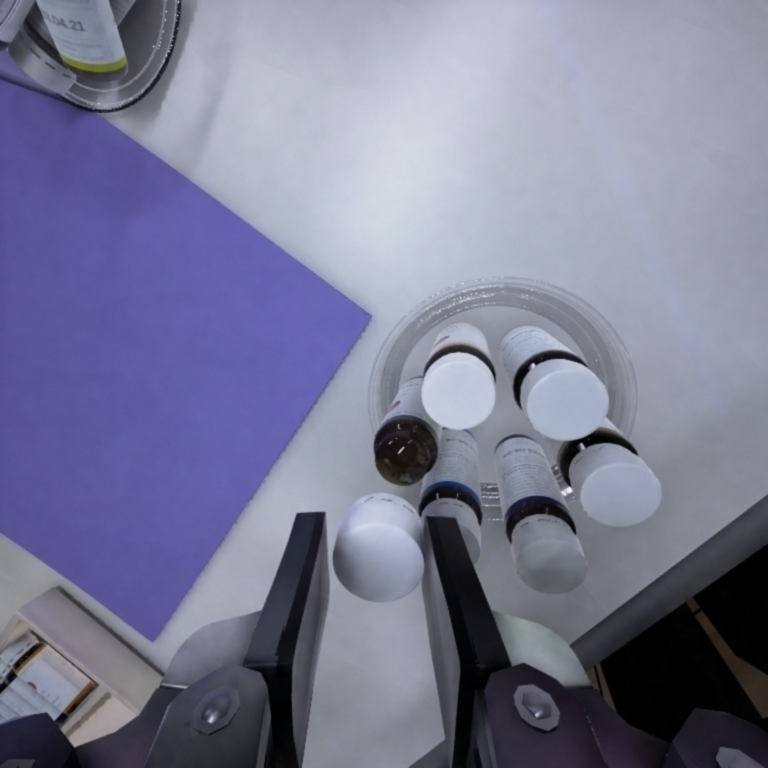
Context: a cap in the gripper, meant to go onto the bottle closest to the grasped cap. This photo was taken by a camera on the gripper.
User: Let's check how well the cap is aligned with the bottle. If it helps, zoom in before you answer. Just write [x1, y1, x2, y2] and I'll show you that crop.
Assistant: [270, 400, 480, 610]
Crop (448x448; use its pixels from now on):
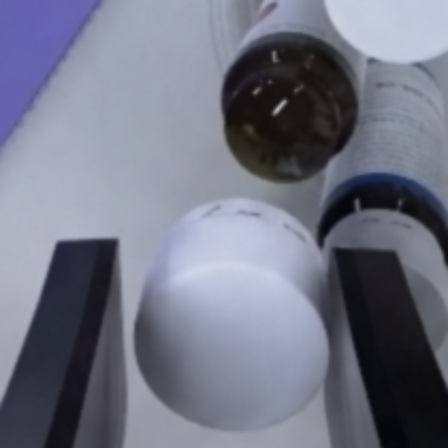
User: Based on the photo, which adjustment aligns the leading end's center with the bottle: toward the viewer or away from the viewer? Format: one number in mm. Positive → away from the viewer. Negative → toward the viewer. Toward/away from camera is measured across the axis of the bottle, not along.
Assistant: -1.8
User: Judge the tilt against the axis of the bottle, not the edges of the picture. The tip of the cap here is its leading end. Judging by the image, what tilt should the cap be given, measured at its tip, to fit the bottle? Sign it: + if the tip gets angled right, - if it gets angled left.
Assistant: 7°
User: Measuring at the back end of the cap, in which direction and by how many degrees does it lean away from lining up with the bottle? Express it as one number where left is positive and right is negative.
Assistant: -7°
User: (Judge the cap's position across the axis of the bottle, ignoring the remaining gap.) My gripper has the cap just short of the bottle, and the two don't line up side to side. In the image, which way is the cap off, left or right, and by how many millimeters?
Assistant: Right, 0.7 mm
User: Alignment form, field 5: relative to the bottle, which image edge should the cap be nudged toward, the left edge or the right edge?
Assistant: Left edge
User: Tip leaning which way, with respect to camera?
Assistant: Away from the camera.
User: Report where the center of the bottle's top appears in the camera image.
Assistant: x=279, y=133
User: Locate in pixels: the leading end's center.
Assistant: x=240, y=272
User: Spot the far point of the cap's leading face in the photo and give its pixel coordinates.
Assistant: x=219, y=340
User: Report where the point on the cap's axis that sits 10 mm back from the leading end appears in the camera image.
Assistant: x=233, y=329
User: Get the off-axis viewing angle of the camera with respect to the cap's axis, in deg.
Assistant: 36
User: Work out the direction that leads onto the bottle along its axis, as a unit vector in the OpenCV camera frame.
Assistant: [0.20, -0.29, 0.94]
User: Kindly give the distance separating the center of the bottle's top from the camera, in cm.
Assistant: 12.8 cm
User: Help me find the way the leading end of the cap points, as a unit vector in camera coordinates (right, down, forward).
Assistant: [0.07, -0.25, 0.97]
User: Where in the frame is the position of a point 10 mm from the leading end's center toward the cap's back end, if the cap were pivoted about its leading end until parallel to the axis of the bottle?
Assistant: x=221, y=331
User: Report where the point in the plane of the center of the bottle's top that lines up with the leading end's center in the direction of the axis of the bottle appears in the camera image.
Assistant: x=280, y=144
